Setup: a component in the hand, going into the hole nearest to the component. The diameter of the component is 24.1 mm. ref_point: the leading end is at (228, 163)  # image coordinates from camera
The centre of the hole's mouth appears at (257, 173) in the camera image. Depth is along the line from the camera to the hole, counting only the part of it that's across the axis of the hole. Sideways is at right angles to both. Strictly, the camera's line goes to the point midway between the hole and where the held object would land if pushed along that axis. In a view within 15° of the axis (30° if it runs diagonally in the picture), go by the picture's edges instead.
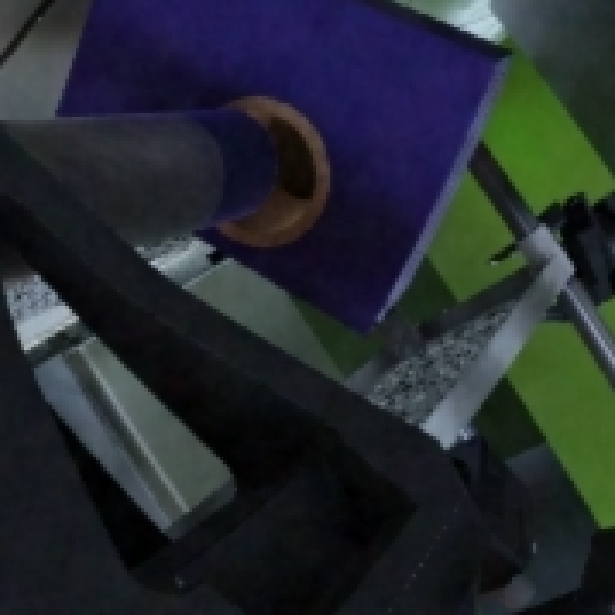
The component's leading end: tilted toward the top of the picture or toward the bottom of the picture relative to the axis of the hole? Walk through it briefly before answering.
Leading end at (228, 163)
30 mm back along its center line: (146, 178)
If it were straight, that would be at (154, 190)
The difference has a component of 13.7 px toward the top of the picture
At about 5.38 px/mm, that's 13.7 / 5.38 = 2.5 mm
Its back end leans asin(2.5 / 30) = 5° that way, so its leading end points toward the bottom of the picture
Answer: Down
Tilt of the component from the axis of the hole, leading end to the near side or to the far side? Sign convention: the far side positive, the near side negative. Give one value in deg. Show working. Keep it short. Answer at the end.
If it were straight, the component would be seen about 29° from end-on
It's seen about 30° from end-on
Its back end leans 30 - 29 = 1° to the far side, so its leading end points to the near side
Answer: -1
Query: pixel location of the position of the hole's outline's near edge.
(311, 151)
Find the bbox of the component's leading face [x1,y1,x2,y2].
[181, 108, 277, 218]
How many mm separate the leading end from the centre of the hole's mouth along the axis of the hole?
12.6 mm
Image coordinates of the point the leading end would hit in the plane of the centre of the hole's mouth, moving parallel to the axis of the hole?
(252, 154)
